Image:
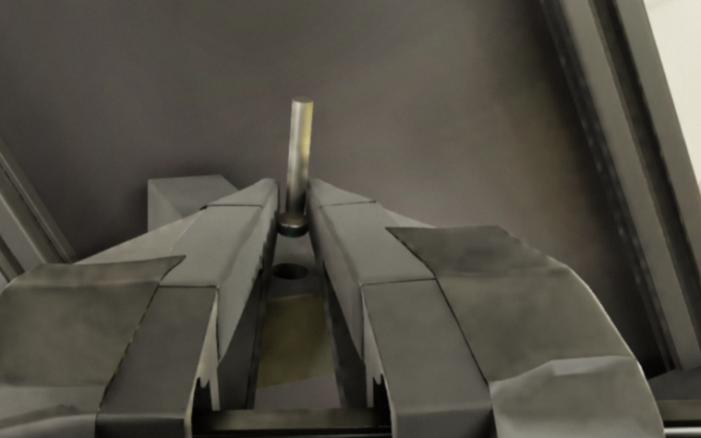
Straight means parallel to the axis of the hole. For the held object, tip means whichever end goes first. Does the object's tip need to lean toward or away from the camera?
It needs to lean toward the camera.
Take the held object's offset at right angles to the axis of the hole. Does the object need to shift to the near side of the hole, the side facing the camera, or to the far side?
far
